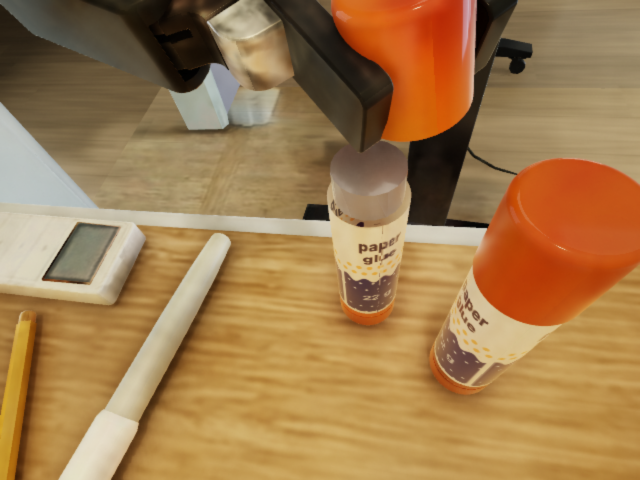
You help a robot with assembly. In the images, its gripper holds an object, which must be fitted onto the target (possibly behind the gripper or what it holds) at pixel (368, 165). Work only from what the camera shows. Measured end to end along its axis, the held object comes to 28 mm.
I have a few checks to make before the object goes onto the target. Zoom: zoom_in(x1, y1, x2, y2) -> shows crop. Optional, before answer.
zoom_in(290, 0, 590, 300)
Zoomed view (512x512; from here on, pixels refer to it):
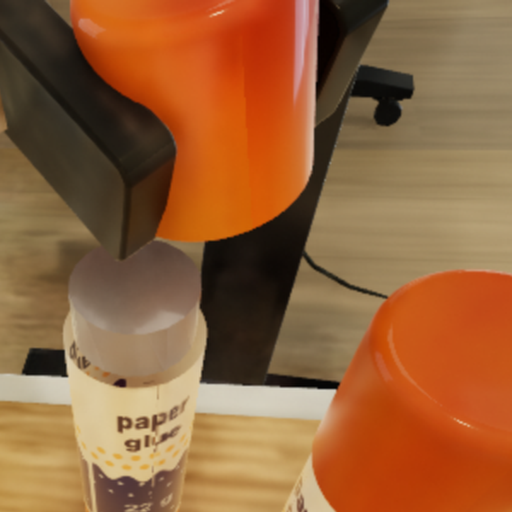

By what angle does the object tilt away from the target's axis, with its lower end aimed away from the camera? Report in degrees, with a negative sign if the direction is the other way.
3

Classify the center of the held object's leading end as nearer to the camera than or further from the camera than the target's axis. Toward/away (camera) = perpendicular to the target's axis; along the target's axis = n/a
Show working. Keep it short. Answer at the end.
Lower end at (210, 174), target at (134, 283)
Gap along the axis ≈ 17.2 mm
Pushed straight on, it lands at (198, 265)
Its miss has a component of 19.9 px further from the camera
Scale that way ≈ 4.44 px/mm
Offset = 19.9 / 4.44 = 4.5 mm
Answer: Further

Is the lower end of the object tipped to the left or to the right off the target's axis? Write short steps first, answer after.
Lower end at (210, 174)
20 mm back along its center line: (193, 32)
If it were straight, that would be at (229, 22)
The difference has a component of 35.8 px to the left
At about 9.0 px/mm, that's 35.8 / 9.0 = 4.0 mm
Its upper end leans asin(4.0 / 20) = 12° that way, so its lower end points to the right
Answer: Right
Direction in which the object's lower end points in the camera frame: [0.30, 0.51, 0.81]
